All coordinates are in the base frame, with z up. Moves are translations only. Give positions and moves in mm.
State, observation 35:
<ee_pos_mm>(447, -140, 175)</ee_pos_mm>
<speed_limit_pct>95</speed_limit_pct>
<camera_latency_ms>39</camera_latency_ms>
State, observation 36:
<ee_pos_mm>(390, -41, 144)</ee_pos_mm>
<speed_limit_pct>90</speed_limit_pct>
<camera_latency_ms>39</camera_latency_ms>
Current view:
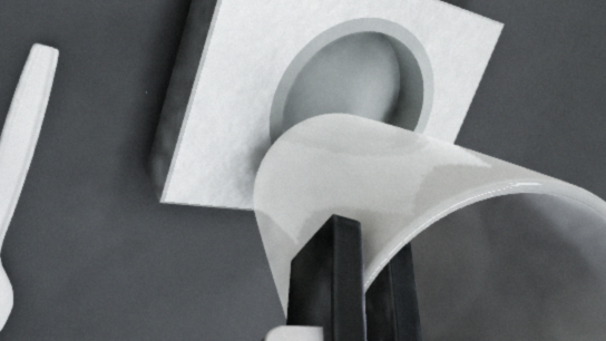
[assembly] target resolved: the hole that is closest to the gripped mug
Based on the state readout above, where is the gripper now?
(390, -41, 144)
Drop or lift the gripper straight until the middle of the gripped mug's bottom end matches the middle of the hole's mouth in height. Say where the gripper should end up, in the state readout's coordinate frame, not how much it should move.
(390, -41, 126)
